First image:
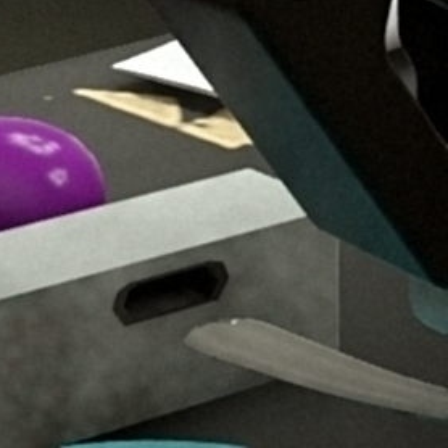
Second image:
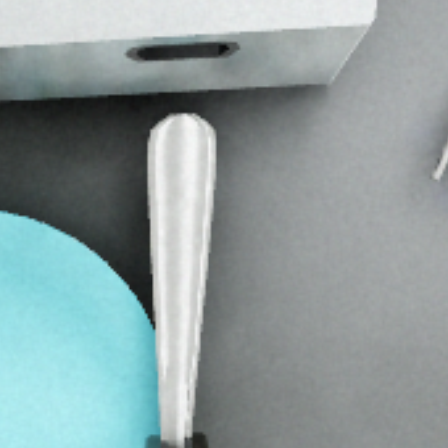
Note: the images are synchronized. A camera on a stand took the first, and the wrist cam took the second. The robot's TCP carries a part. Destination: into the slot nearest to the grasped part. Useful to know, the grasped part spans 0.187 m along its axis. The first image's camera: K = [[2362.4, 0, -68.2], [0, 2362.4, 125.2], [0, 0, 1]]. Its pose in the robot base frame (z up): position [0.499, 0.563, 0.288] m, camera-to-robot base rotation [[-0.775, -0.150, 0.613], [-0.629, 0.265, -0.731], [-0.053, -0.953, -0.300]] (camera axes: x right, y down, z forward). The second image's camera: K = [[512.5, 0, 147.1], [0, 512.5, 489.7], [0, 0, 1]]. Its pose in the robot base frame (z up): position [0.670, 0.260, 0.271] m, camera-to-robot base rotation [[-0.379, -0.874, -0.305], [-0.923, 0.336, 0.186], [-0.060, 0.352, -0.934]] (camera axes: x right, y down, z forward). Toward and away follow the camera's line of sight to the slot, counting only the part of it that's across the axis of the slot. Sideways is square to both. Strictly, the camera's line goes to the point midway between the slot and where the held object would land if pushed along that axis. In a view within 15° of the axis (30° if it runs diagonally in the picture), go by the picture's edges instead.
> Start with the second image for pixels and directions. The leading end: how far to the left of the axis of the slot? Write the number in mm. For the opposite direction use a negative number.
-0.1

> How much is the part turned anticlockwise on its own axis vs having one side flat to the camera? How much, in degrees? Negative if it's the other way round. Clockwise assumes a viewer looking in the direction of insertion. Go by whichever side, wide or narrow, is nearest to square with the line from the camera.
0

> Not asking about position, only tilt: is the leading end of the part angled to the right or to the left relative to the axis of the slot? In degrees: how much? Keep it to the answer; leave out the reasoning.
1 degree right

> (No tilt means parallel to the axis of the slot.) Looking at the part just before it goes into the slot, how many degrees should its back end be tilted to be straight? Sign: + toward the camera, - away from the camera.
-5°

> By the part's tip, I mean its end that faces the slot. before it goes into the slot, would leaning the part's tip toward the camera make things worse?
no

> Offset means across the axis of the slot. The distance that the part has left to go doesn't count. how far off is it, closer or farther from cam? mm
farther, 3.3 mm
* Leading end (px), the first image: (208,328)
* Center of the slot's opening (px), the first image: (171,292)
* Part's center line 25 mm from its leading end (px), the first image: (297,362)
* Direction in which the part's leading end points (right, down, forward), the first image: [-0.47, -0.15, 0.87]
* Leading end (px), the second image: (182,115)
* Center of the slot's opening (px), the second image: (182,51)
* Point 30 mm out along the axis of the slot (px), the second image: (182,208)
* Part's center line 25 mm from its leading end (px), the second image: (180,235)
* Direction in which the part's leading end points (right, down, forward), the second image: [0.00, -0.96, -0.27]
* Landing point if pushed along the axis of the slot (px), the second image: (182,58)
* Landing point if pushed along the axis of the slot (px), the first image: (172,309)

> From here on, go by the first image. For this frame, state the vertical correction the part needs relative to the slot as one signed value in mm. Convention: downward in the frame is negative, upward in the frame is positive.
+2.6 mm

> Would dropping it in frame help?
No

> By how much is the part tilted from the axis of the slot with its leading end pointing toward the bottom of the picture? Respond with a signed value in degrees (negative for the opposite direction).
+4

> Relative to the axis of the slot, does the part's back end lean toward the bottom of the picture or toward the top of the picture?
Up
